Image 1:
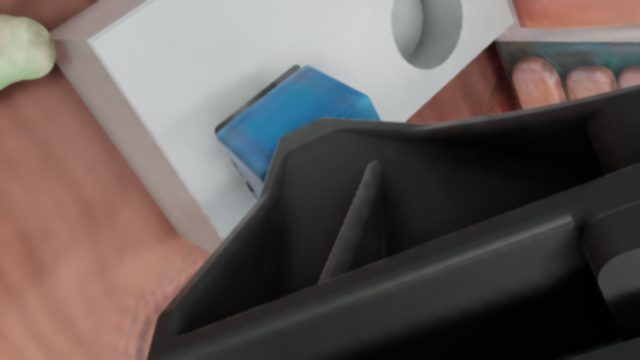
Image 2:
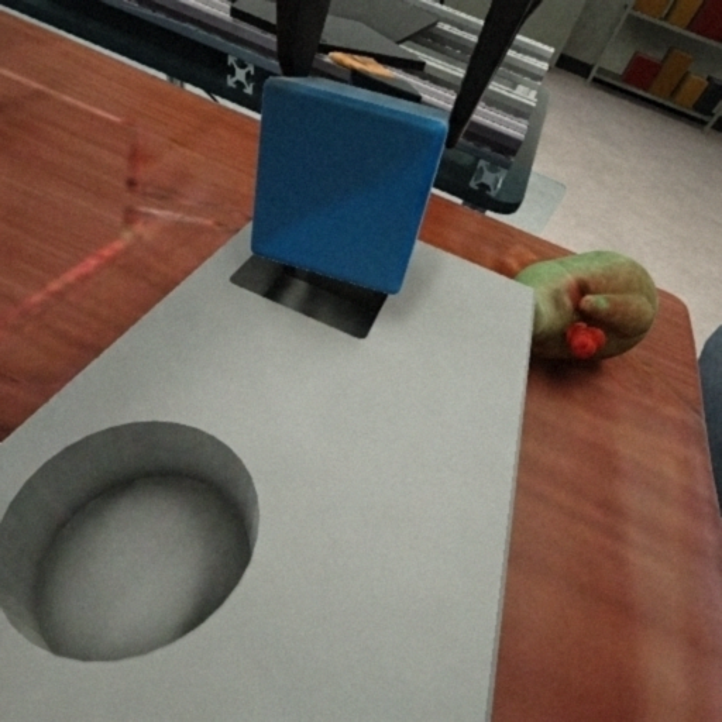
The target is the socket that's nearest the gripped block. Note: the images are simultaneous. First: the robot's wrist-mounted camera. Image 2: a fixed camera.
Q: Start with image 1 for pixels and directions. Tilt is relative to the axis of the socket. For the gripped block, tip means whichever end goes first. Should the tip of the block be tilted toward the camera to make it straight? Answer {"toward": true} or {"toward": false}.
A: {"toward": true}

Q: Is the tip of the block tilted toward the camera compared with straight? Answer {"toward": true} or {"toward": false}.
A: {"toward": false}

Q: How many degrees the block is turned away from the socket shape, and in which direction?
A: 5° counterclockwise

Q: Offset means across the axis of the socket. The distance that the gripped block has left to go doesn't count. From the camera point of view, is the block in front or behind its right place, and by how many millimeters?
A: In front, 2.7 mm

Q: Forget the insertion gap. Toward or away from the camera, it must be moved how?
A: Away from the camera

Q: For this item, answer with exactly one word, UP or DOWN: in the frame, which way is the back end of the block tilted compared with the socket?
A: DOWN

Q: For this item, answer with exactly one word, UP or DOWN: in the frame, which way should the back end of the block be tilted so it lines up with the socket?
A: UP

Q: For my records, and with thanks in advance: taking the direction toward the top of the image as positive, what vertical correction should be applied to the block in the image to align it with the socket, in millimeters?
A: -0.6 mm

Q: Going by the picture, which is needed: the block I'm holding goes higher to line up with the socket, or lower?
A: lower
